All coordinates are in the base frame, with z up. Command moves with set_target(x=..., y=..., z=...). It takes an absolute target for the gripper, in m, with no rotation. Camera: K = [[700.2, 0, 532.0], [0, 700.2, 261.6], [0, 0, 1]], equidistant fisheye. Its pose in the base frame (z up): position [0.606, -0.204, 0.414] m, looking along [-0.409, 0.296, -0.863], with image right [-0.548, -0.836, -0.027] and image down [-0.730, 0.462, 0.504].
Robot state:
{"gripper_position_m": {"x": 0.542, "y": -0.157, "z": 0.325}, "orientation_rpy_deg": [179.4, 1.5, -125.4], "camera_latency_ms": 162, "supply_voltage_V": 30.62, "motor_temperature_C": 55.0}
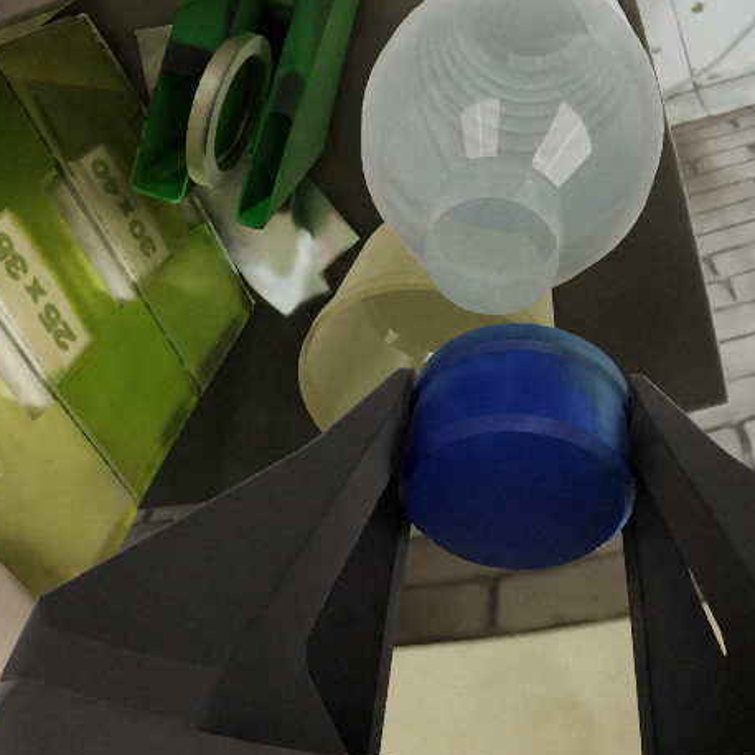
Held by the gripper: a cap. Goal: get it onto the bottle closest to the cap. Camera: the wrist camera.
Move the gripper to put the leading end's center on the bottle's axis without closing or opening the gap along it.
set_target(x=0.554, y=-0.157, z=0.325)
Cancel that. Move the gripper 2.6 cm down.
set_target(x=0.542, y=-0.157, z=0.299)
